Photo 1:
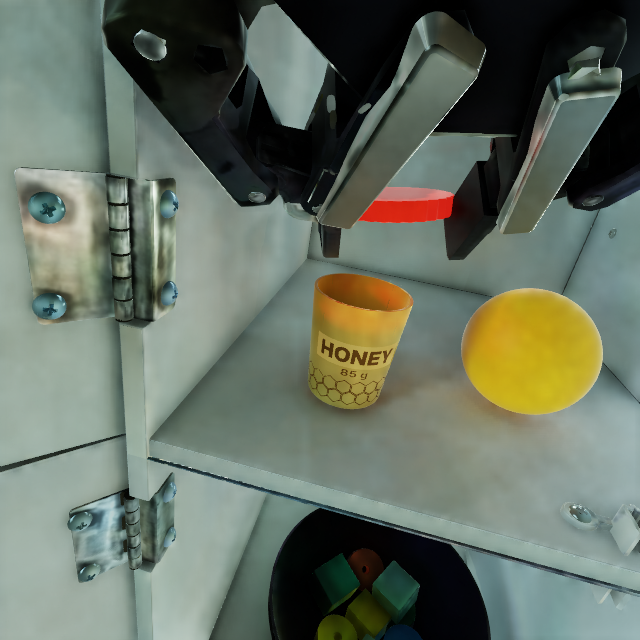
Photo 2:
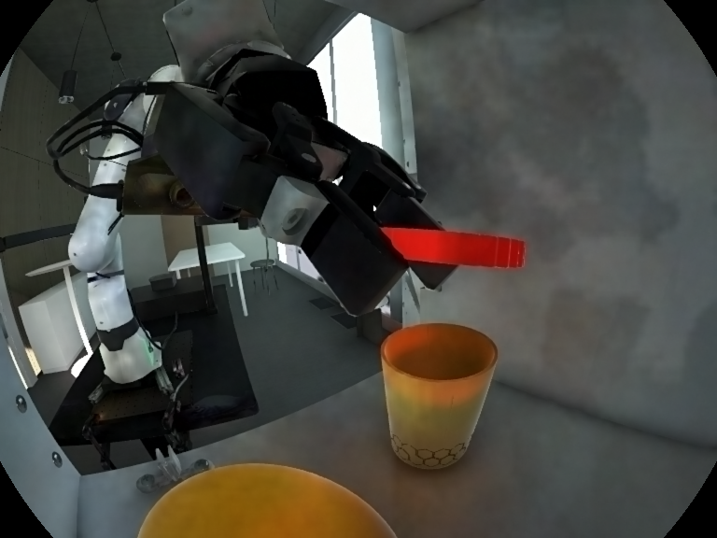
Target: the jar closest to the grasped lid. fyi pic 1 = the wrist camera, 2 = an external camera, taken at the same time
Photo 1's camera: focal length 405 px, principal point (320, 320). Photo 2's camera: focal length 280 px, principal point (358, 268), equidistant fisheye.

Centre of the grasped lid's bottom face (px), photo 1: (390, 212)
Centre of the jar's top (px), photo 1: (363, 290)
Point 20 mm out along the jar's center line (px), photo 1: (373, 247)
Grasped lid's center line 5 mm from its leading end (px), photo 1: (391, 199)
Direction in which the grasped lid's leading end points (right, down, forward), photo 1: [0.01, 0.91, 0.41]
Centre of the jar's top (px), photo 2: (439, 347)
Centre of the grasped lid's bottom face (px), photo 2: (445, 258)
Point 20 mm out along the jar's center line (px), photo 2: (442, 297)
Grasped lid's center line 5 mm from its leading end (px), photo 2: (447, 242)
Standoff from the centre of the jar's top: 35 mm
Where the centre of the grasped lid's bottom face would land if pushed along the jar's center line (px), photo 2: (441, 354)
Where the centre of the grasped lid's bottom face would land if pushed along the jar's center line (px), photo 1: (372, 289)

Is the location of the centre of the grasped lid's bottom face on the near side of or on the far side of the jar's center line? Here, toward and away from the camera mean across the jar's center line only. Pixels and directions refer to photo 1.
Far side

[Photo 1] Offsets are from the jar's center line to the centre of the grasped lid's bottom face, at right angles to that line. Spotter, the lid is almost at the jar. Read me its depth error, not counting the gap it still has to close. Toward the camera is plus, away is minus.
-4 mm

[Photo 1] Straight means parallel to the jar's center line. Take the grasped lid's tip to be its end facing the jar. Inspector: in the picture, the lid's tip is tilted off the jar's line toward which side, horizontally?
Right

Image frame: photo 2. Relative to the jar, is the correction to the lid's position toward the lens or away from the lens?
Away from the lens

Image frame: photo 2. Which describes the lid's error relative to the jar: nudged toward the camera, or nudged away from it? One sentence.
It's nudged toward the camera.
